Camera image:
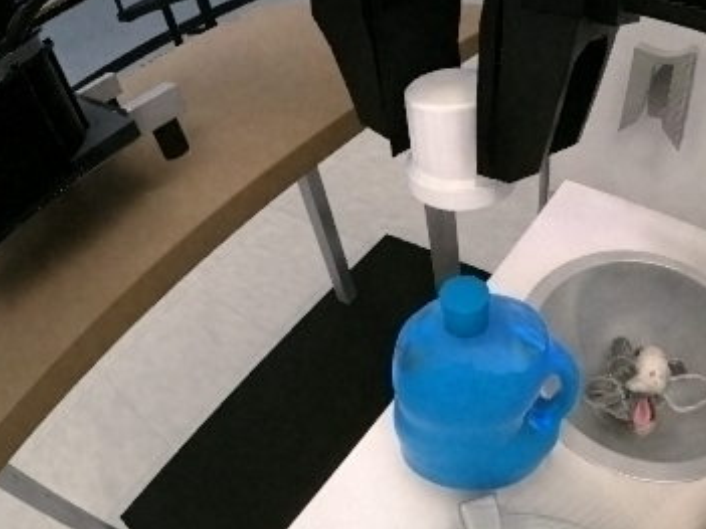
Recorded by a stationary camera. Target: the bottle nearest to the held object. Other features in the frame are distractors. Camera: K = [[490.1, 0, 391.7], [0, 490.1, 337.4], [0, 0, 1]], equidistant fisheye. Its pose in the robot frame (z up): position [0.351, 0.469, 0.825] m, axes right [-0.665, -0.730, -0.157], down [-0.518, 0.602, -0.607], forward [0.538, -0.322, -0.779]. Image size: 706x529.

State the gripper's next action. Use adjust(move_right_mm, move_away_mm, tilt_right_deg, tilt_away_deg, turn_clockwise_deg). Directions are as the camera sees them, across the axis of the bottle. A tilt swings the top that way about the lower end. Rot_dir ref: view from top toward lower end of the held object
adjust(-2.1, 5.4, 1, 2, 0)
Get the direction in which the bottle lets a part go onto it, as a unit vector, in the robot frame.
[0.00, 0.00, -1.00]
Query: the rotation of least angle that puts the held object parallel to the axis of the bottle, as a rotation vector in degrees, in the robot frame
[2, 0, 0]
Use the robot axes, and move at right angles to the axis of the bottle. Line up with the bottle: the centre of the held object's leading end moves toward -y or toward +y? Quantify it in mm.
2.4 mm -y
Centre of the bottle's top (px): (464, 293)
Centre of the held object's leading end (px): (464, 177)
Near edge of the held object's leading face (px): (467, 212)
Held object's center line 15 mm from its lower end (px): (457, 120)
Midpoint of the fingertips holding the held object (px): (466, 155)
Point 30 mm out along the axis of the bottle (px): (458, 214)
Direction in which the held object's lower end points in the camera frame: [0.18, 0.58, 0.79]
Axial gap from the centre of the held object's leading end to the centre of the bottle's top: 45.0 mm
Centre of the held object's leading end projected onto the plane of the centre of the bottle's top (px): (472, 306)
